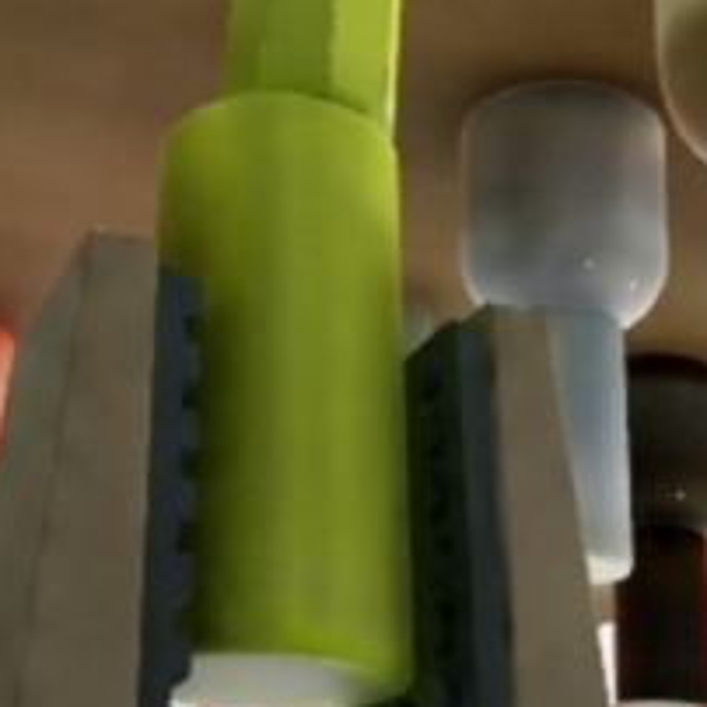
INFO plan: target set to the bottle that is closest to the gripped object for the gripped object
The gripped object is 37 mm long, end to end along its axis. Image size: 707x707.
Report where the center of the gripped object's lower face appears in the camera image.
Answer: [277, 150]

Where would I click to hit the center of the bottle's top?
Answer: [305, 125]

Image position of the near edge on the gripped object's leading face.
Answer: [281, 87]

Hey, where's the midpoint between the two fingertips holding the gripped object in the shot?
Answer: [269, 378]

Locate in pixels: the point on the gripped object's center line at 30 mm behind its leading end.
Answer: [270, 573]

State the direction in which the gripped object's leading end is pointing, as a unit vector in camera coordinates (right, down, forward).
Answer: [0.04, -0.85, 0.52]

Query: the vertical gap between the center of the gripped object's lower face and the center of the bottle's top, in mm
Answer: 3.1 mm

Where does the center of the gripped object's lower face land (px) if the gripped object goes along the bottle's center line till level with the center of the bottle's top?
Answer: [280, 112]

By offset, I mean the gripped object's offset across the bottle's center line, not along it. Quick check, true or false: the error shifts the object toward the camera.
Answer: True

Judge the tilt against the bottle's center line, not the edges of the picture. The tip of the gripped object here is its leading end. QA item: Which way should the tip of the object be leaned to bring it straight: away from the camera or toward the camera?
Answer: The tip should be leaned 3° toward the camera.

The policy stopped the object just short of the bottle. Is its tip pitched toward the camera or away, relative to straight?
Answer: Its tip is pitched away from the camera.

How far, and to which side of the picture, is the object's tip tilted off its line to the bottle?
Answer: 3° to the left

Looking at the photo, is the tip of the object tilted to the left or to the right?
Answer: To the left.
